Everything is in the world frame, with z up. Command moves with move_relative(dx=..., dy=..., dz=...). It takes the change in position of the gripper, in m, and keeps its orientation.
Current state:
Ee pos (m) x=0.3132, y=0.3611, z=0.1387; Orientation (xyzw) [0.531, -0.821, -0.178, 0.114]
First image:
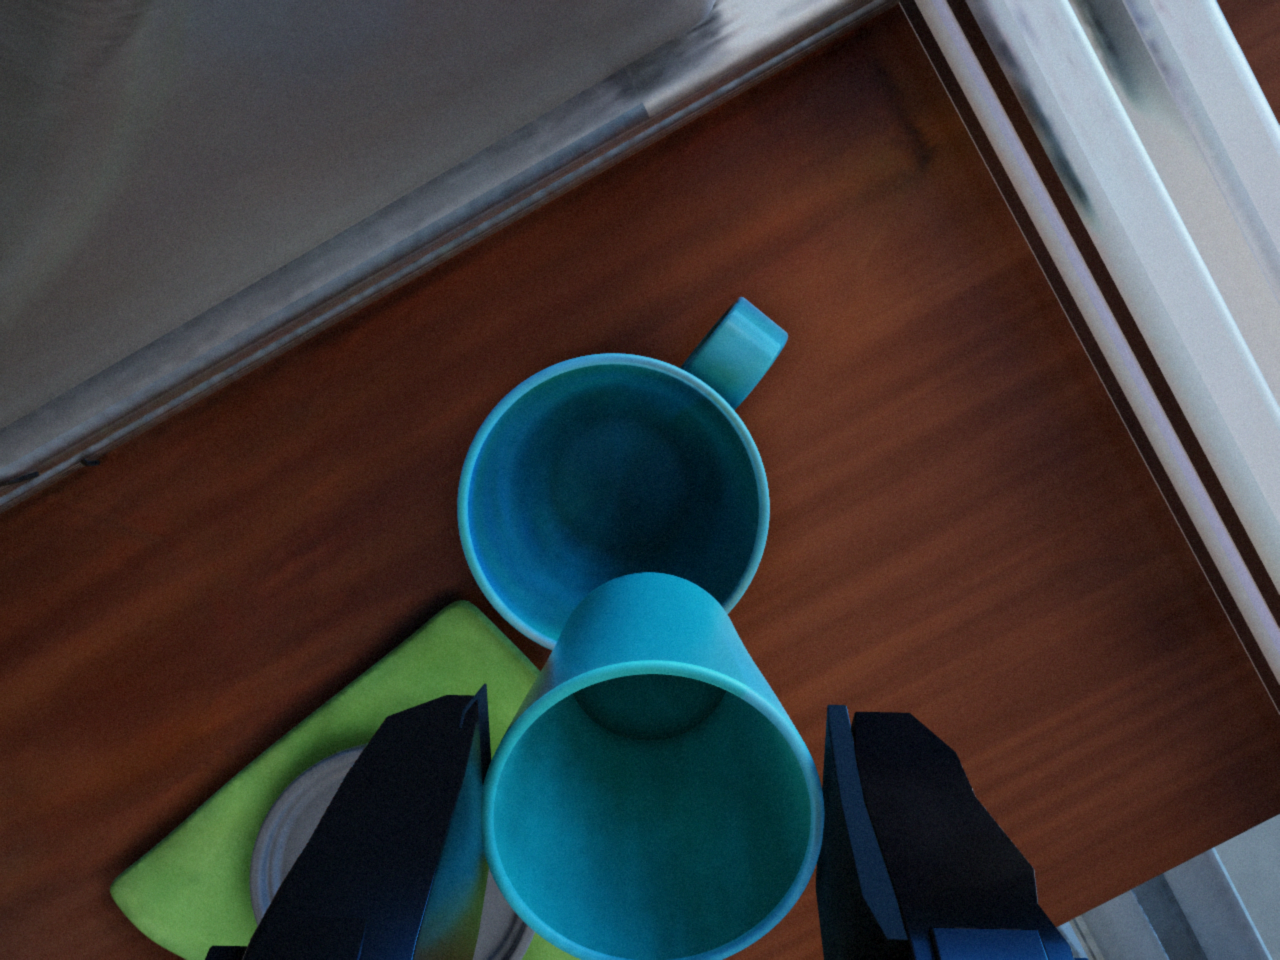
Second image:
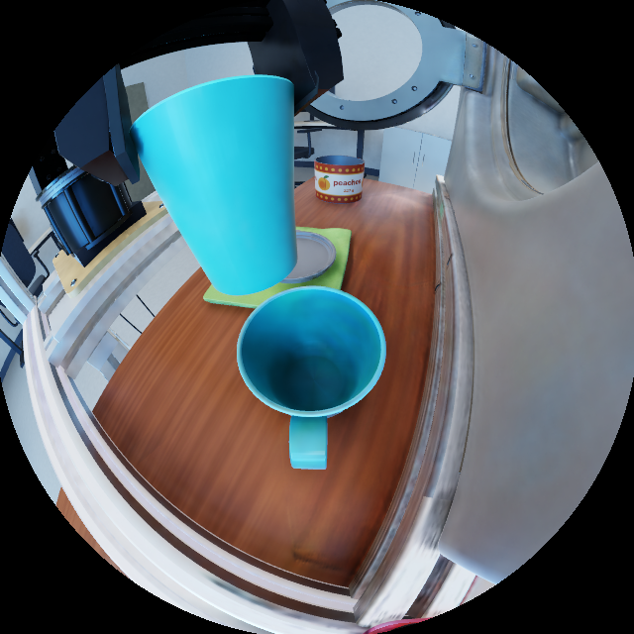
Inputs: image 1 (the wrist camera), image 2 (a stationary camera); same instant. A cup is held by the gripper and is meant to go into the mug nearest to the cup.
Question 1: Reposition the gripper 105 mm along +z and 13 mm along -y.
move_relative(dx=0.0000, dy=-0.0130, dz=0.1050)
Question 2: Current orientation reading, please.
[0.531, -0.821, -0.178, 0.114]
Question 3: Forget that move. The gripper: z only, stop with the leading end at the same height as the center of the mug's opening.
move_relative(dx=0.0000, dy=0.0000, dz=-0.0260)
